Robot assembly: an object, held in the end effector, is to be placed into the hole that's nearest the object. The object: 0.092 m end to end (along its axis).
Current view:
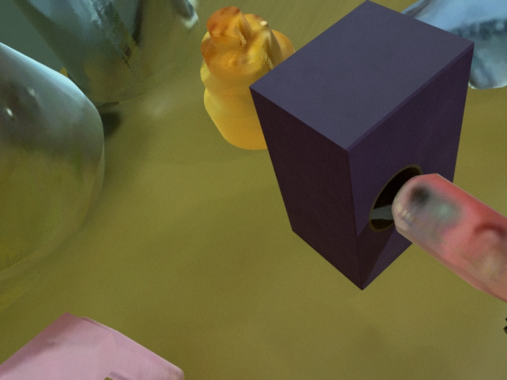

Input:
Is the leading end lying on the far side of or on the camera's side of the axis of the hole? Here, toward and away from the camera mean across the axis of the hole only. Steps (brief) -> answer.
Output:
Leading end at (406, 195), hole at (396, 198)
Gap along the axis ≈ 3.2 mm
Pushed straight in, it lands at (398, 190)
Its miss has a component of 3.1 px towards the camera
Scale that way ≈ 1.19 px/mm
Offset = 3.1 / 1.19 = 2.6 mm
Answer: camera's side
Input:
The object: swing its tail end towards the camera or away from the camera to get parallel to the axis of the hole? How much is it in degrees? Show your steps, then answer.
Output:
Leading end at (406, 195)
30 mm back along its center line: (489, 253)
If it were straight, that would be at (491, 251)
The difference has a component of 0.2 px towards the camera
At about 0.74 px/mm, that's 0.2 / 0.74 = 0.3 mm
Its tail end leans asin(0.3 / 30) = 1° that way, so its leading end points away from the camera
Answer: 1° away
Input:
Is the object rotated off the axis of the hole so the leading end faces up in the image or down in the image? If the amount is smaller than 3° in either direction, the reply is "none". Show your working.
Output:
Leading end at (406, 195)
30 mm back along its center line: (489, 253)
If it were straight, that would be at (491, 251)
The difference has a component of 2.2 px down in the image
At about 3.57 px/mm, that's 2.2 / 3.57 = 0.6 mm
Its tail end leans asin(0.6 / 30) = 1° that way, so its leading end points up in the image
Answer: none
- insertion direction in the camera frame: [-0.62, -0.53, 0.58]
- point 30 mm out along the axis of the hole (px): (477, 253)
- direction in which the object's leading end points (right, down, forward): [-0.60, -0.54, 0.58]
